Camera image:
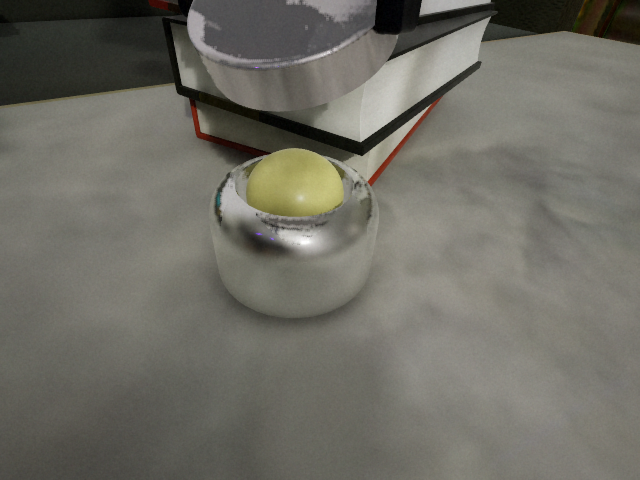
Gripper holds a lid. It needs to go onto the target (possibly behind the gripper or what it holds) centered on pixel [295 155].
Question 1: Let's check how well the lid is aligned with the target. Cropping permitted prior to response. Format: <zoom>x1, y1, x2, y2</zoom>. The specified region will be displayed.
<zoom>140, 0, 420, 280</zoom>
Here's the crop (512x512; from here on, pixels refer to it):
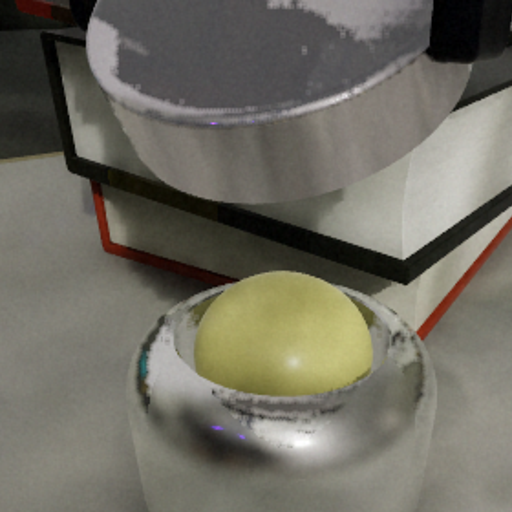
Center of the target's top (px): (283, 283)
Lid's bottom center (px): (292, 71)
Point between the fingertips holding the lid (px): (278, 80)
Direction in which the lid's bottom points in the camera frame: [0.18, 0.43, 0.88]
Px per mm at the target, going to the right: 4.5
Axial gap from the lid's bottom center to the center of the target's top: 42 mm
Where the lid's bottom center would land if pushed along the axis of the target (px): (291, 284)
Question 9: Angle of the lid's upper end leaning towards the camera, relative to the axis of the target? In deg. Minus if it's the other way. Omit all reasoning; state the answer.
23
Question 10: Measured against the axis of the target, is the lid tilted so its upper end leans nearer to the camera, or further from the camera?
Nearer
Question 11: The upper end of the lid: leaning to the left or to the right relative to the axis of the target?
Left
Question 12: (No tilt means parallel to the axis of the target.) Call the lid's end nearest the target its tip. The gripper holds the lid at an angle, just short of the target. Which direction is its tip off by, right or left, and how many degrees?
Right, 14 degrees
